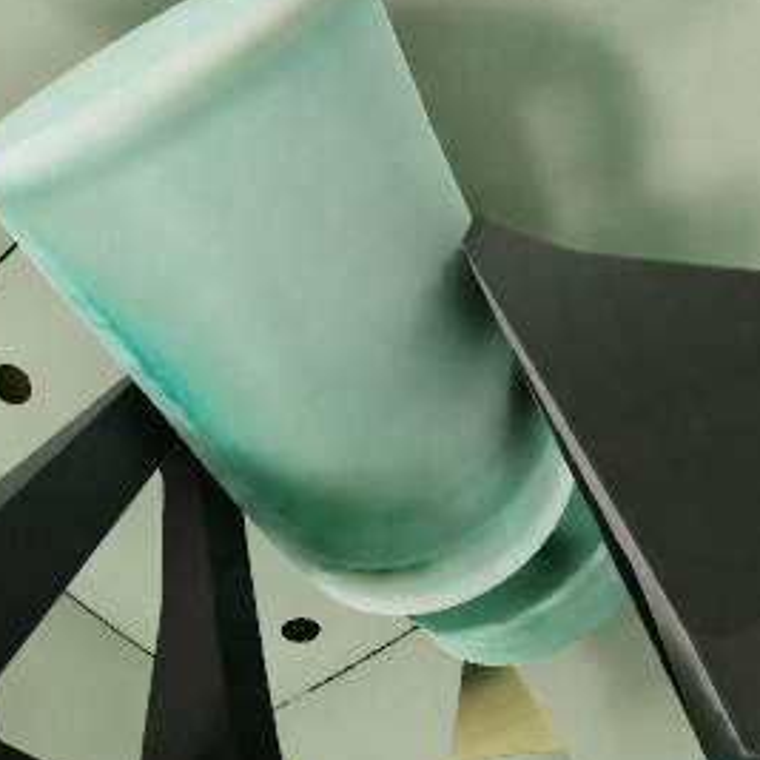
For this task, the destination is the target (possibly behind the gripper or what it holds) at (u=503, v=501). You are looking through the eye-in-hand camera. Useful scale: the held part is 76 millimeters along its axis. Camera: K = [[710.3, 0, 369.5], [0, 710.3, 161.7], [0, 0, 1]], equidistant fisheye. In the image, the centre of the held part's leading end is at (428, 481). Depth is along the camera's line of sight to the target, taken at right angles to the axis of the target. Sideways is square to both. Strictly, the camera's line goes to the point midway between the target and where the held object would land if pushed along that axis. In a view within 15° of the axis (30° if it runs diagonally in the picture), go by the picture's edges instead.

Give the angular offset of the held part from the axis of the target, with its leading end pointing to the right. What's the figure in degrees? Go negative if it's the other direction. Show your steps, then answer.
Leading end at (428, 481)
50 mm back along its center line: (264, 231)
If it were straight, that would be at (199, 249)
The difference has a component of 58.7 px to the right
At about 7.92 px/mm, that's 58.7 / 7.92 = 7.4 mm
Its back end leans asin(7.4 / 50) = 9° that way, so its leading end points to the left
Answer: -9
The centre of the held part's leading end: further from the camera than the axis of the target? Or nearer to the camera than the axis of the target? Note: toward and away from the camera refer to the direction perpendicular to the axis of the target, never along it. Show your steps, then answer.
Leading end at (428, 481), target at (503, 501)
Gap along the axis ≈ 15.5 mm
Pushed straight in, it lands at (484, 533)
Its miss has a component of 8.9 px nearer to the camera
Scale that way ≈ 3.65 px/mm
Offset = 8.9 / 3.65 = 2.4 mm
Answer: Nearer
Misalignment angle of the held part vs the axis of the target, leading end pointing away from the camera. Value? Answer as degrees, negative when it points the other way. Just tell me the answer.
14
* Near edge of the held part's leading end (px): (512, 574)
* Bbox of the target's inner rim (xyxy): [391, 393, 631, 625]
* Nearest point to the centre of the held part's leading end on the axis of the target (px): (449, 449)
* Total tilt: 16°
